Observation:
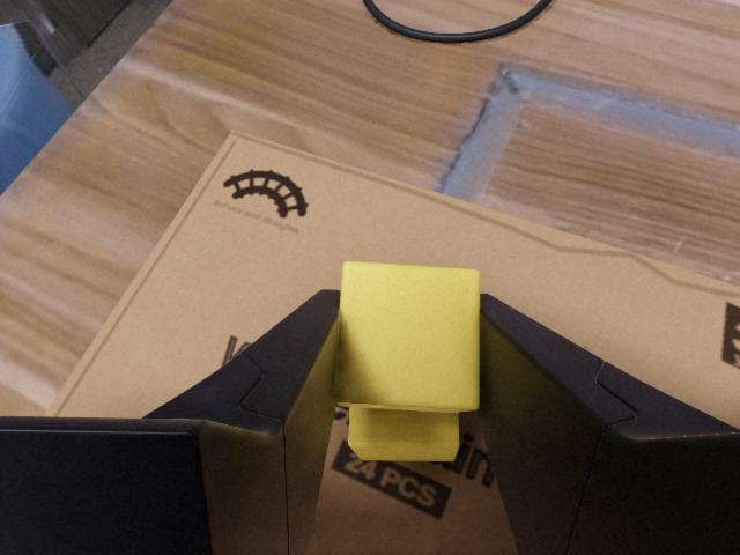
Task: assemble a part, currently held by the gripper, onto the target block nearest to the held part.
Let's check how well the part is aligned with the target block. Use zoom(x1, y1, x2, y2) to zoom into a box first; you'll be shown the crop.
zoom(250, 235, 570, 555)
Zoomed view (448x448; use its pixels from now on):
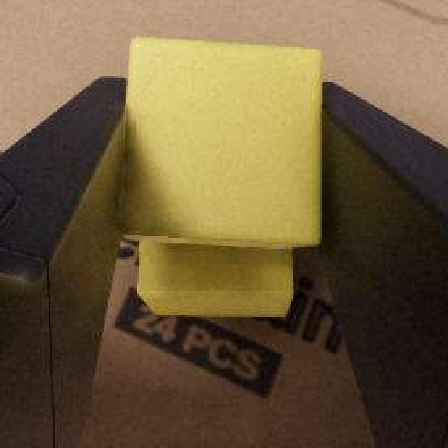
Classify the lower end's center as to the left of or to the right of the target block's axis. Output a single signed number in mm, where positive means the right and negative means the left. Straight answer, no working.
-0.5
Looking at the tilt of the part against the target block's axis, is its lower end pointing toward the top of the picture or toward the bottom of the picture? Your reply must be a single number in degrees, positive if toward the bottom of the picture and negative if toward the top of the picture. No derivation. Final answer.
-10
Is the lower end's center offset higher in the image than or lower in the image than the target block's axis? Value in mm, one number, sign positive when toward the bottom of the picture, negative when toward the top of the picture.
-6.5
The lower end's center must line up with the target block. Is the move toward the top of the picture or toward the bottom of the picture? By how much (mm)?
down, 6.5 mm
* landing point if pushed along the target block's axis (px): (210, 182)
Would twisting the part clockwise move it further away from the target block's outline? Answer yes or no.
Yes
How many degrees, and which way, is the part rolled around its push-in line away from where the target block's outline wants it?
2° clockwise.
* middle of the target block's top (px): (214, 220)
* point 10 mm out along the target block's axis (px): (211, 205)
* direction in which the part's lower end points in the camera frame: [-0.04, 0.26, 0.97]
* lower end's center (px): (206, 162)
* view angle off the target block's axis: 13°
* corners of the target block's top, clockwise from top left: (142, 148), (287, 147), (294, 299), (136, 298)
